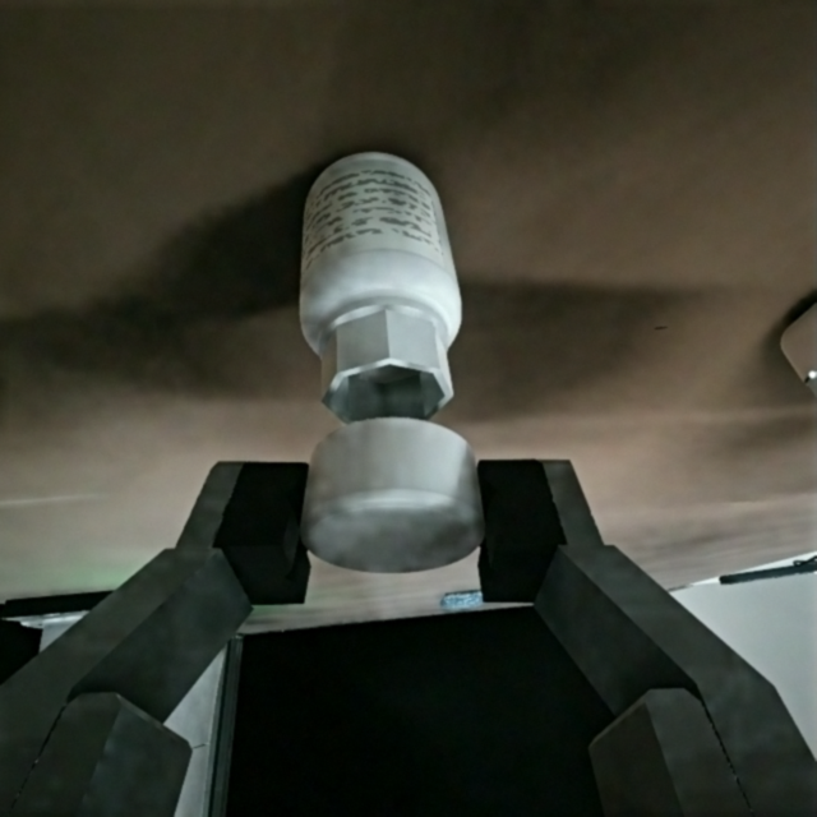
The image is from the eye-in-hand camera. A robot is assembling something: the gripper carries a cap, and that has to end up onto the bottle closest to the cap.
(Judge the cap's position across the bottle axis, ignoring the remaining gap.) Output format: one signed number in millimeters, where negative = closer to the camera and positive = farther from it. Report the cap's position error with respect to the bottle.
4.7
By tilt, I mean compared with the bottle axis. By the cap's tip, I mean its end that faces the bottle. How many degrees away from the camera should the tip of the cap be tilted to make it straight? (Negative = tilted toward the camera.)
-10°
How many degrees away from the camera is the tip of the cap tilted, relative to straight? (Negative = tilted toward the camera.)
10°
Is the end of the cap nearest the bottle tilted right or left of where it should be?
right
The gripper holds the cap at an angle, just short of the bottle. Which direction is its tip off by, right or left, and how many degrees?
Right, 4 degrees
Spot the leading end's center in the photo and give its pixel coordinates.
(393, 467)
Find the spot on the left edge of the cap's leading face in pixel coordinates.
(311, 469)
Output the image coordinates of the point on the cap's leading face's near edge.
(390, 415)
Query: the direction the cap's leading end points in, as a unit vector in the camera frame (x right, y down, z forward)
[-0.02, -0.77, 0.64]
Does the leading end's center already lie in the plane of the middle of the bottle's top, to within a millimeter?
no
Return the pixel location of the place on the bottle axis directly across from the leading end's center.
(393, 456)
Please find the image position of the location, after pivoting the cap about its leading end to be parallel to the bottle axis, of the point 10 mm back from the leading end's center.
(397, 522)
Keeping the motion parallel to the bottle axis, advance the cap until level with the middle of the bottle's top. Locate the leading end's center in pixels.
(388, 411)
